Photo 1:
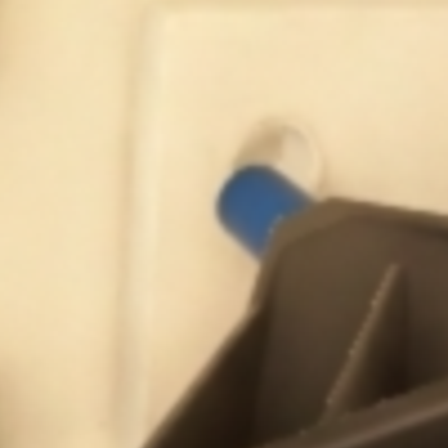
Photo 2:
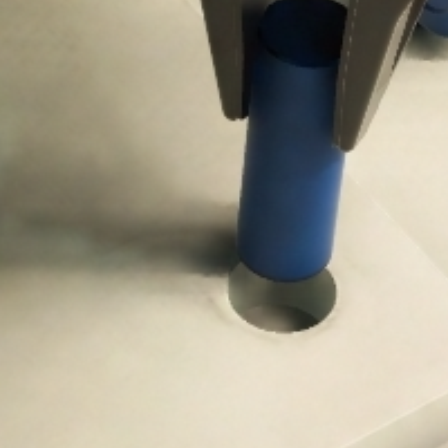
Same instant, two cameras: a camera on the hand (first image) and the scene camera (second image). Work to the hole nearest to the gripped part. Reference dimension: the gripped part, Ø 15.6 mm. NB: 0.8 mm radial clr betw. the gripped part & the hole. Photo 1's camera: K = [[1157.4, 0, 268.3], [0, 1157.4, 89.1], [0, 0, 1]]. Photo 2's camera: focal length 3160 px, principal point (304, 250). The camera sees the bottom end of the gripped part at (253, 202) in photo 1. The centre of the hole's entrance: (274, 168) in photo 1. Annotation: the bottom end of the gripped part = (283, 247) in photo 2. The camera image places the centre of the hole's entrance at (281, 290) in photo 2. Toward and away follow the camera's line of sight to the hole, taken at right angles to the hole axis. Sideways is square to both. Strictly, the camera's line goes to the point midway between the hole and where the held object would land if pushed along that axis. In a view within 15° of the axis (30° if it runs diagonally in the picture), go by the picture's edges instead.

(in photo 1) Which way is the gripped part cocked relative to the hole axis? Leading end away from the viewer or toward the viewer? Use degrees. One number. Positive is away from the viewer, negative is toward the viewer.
1
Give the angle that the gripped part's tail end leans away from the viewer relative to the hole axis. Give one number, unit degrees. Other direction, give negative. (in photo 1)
-1
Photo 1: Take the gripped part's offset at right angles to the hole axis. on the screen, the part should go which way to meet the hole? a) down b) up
b
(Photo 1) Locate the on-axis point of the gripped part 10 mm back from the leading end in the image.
(273, 219)
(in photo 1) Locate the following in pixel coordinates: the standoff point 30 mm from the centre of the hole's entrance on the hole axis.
(346, 220)
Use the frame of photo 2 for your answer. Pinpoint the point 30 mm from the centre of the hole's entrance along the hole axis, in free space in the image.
(292, 161)
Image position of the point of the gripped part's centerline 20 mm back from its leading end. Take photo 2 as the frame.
(293, 162)
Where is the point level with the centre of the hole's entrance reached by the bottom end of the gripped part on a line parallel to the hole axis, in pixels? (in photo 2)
(283, 254)
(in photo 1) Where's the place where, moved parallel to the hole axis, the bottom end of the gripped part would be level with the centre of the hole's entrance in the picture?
(250, 199)
